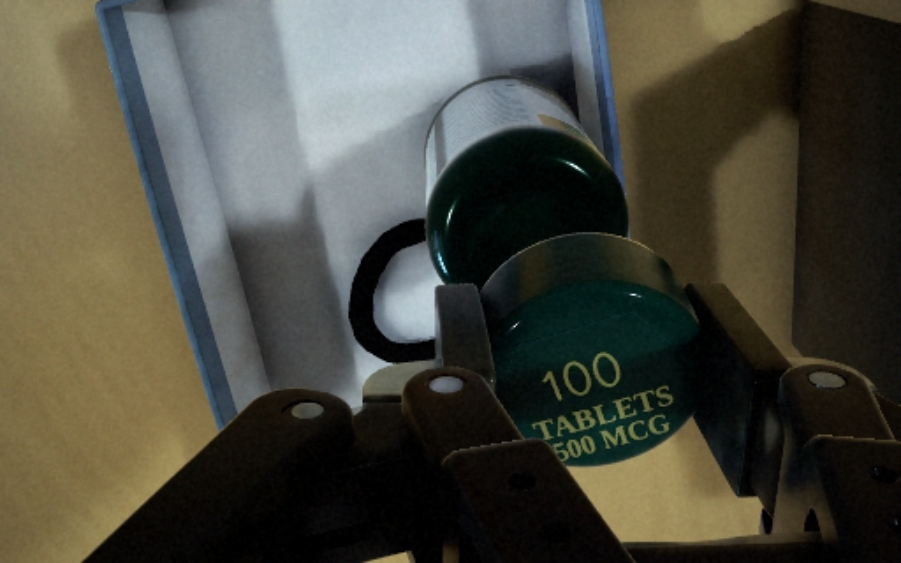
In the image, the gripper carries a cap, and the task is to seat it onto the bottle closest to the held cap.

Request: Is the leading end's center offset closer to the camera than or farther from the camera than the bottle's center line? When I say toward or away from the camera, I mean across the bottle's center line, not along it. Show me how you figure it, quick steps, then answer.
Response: Leading end at (578,324), bottle at (539,267)
Gap along the axis ≈ 39.0 mm
Pushed straight on, it lands at (551,250)
Its miss has a component of 12.0 px closer to the camera
Scale that way ≈ 4.18 px/mm
Offset = 12.0 / 4.18 = 2.9 mm
=> closer
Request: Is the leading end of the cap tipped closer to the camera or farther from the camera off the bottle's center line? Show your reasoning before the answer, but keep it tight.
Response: If it were straight, the cap would be seen about 26° from end-on
It's seen about 37° from end-on
Its tail end leans 37 - 26 = 11° farther from the camera, so its leading end points closer to the camera
=> closer
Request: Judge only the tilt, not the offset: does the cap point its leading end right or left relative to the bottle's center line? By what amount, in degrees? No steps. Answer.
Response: right, 4 degrees
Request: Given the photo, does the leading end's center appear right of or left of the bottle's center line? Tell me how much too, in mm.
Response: right, 3.7 mm
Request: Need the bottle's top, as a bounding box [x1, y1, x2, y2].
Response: [470, 200, 609, 330]
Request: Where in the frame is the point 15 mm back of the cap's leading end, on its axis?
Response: (590,375)
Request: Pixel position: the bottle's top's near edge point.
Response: (517,204)
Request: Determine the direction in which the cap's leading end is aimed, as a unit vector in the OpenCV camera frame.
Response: [-0.03, -0.55, 0.84]
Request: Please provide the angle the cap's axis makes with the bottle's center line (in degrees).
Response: 11 degrees
